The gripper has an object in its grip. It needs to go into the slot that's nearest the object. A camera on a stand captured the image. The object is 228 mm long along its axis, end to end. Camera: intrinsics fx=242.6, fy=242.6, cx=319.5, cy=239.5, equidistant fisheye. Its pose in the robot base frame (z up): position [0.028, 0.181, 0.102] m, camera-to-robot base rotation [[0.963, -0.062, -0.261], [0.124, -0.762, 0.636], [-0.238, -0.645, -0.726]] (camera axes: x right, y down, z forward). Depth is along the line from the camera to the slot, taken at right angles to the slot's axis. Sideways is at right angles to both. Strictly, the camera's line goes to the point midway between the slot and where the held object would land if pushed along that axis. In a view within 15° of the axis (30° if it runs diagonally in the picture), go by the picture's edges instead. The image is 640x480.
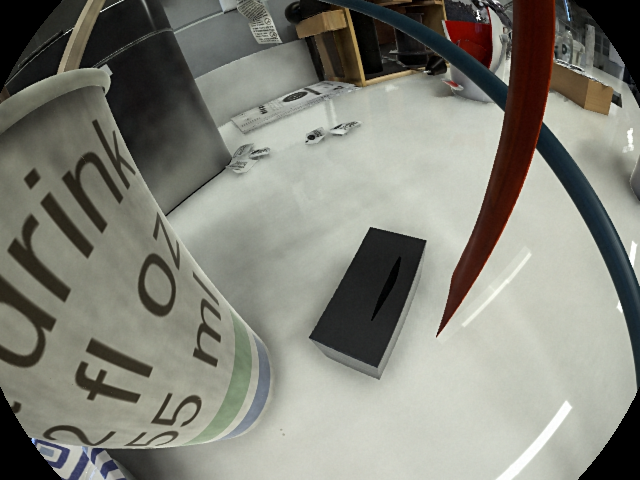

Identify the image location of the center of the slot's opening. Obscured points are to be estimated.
(388, 286)
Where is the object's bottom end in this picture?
(446, 302)
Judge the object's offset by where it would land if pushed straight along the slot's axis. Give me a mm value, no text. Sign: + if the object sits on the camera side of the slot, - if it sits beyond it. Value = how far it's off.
3.4
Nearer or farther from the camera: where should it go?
farther
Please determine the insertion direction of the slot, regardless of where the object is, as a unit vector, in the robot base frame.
[0.00, 0.00, -1.00]
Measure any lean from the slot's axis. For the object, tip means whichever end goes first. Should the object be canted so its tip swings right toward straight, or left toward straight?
Right
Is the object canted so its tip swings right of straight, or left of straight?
Left
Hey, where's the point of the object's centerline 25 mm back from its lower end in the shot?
(475, 247)
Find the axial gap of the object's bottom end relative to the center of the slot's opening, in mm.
2.8
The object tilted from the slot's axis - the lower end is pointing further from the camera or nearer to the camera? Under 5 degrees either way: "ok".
Nearer
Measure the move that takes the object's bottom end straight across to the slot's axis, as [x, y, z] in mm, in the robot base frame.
[-18.6, 8.6, 0.0]
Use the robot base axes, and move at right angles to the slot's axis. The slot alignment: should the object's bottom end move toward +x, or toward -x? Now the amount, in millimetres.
18.6 mm -x
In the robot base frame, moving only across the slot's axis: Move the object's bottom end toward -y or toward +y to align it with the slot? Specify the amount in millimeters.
8.6 mm +y
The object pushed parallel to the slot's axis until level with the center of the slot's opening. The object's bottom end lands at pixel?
(444, 306)
